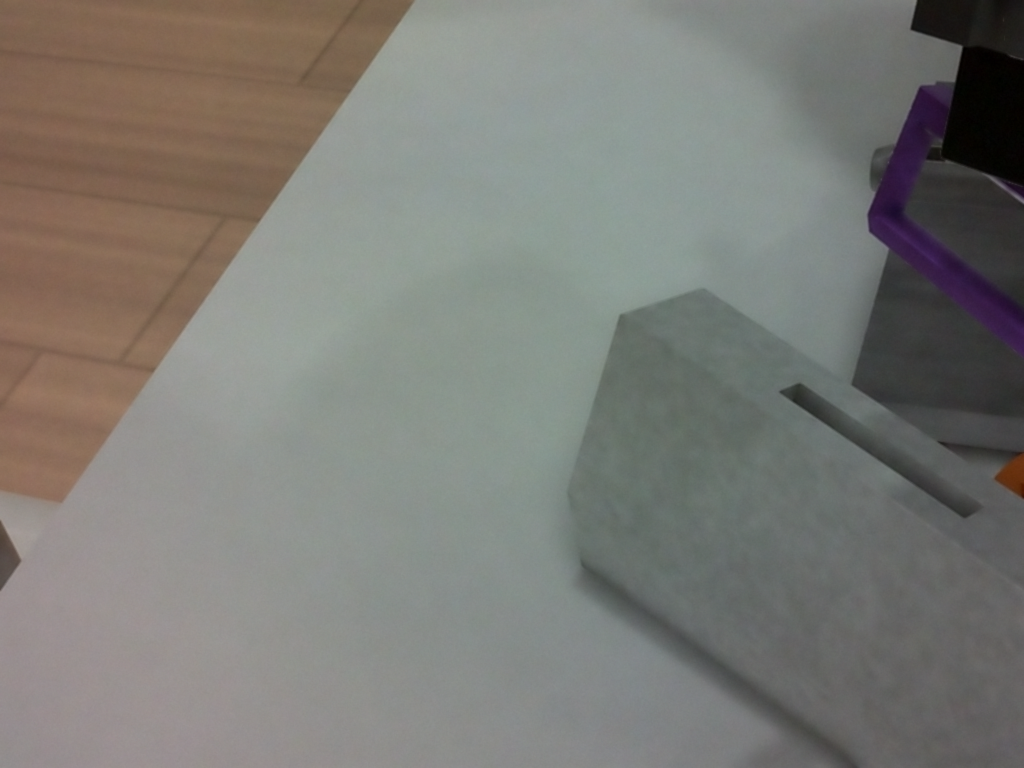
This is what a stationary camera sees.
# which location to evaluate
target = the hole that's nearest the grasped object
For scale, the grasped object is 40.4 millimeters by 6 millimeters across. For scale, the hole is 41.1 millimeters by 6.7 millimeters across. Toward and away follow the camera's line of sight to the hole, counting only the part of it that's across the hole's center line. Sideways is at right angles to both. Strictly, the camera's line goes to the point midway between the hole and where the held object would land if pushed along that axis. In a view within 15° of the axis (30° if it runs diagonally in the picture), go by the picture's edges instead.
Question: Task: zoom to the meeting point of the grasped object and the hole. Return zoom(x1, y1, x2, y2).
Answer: zoom(494, 80, 1024, 610)
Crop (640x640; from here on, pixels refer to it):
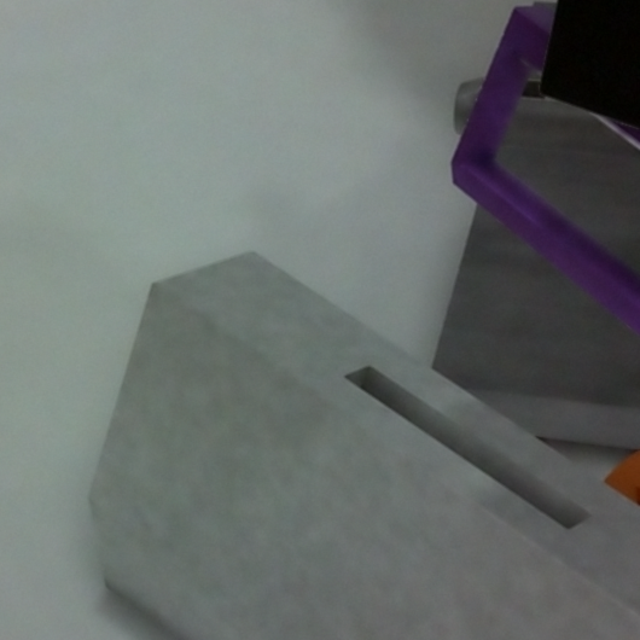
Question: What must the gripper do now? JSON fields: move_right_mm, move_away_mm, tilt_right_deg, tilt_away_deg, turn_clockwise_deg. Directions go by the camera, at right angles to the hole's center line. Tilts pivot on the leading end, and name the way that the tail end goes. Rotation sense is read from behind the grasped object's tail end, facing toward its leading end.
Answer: {"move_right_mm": -1.8, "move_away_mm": 6.1, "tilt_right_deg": -2, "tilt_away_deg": 0, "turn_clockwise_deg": -12}
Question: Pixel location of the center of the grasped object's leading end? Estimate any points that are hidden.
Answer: [554, 258]
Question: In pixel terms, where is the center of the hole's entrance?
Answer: [464, 444]
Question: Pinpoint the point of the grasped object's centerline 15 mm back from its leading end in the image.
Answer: [597, 161]
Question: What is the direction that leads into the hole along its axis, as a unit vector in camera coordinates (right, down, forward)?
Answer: [-0.22, 0.82, 0.52]
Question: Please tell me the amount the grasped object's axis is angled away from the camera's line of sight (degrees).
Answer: 65
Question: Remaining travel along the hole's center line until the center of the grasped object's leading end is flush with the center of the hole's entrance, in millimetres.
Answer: 35.1 mm
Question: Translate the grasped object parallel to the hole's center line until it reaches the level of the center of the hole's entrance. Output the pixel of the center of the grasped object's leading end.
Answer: [468, 469]
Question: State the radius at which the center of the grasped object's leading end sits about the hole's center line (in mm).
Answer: 6.4
